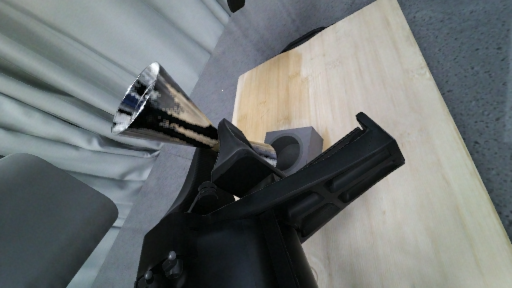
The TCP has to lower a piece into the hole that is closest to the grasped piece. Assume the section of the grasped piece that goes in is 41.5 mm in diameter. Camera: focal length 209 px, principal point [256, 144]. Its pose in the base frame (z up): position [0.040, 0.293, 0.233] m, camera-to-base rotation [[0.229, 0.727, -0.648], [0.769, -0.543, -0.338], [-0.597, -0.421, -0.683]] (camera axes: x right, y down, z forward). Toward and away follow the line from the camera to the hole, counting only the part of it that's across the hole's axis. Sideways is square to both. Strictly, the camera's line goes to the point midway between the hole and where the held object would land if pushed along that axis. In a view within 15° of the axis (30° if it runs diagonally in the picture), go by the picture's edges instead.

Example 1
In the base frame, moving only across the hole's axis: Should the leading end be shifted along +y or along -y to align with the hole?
+y
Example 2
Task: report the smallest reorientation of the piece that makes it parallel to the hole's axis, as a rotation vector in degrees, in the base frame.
[-1, -1, 0]
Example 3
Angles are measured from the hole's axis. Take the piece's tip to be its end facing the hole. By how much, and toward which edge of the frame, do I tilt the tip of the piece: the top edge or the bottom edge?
2° toward the bottom edge
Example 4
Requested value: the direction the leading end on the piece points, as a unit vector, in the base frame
[-0.02, 0.02, -1.00]
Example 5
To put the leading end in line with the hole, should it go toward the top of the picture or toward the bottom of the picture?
Up
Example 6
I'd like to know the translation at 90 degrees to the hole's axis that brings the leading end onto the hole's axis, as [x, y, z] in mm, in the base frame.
[-25.4, 12.7, 0.0]
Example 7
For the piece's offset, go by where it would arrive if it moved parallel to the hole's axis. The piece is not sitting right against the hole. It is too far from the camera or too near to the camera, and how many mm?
Too near to the camera, by 16.2 mm.
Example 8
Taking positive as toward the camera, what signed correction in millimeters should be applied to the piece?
-16.2 mm
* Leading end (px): [257, 164]
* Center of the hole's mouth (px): [282, 152]
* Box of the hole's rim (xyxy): [266, 135, 299, 171]
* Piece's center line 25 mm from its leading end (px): [240, 154]
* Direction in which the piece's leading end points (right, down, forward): [0.61, 0.39, 0.69]
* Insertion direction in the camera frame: [0.60, 0.42, 0.68]
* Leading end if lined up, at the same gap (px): [261, 137]
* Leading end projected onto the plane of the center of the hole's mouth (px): [280, 177]
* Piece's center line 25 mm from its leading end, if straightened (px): [240, 153]
